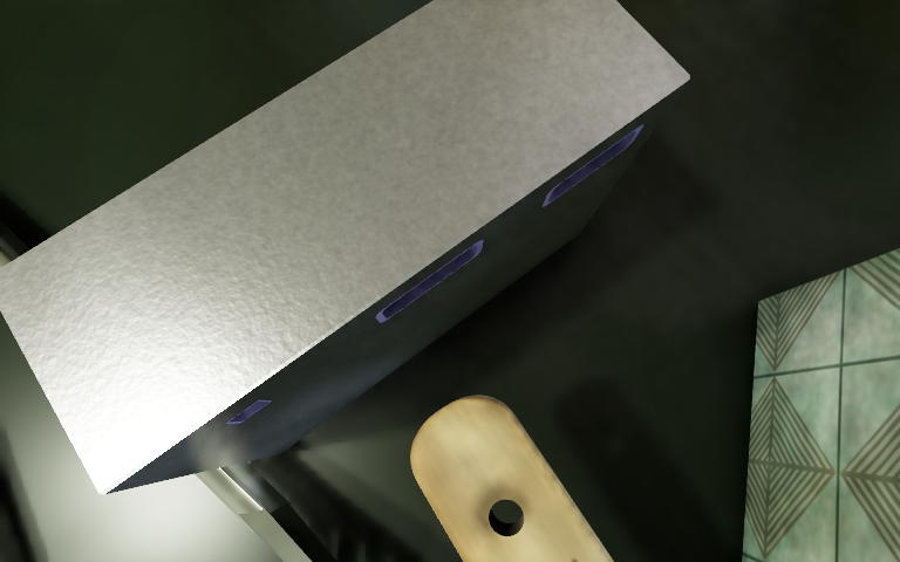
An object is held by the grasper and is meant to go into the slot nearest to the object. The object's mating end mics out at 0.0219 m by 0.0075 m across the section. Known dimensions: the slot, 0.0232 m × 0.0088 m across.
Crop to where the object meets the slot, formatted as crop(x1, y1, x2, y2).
crop(190, 100, 650, 560)
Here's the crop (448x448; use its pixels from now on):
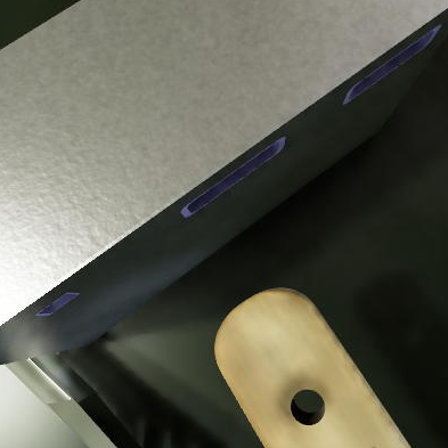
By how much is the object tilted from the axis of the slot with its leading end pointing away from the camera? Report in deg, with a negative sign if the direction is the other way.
-1
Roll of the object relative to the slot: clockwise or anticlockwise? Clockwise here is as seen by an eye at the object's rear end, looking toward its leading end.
anticlockwise
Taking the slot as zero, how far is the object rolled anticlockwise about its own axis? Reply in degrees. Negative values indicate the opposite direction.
+10
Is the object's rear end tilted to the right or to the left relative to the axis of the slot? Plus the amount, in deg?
left, 3°
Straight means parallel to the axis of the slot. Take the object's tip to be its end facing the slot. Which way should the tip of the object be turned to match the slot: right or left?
Left
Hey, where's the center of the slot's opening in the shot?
(234, 177)
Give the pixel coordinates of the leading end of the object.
(245, 300)
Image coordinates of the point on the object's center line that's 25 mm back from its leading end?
(319, 416)
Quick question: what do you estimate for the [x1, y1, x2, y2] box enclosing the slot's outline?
[186, 139, 280, 214]
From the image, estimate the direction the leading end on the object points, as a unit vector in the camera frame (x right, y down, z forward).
[-0.55, -0.81, 0.19]
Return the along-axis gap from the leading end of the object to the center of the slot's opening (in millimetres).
21.3 mm
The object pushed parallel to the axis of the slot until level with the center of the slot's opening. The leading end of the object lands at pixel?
(182, 213)
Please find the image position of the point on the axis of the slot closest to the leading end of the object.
(297, 260)
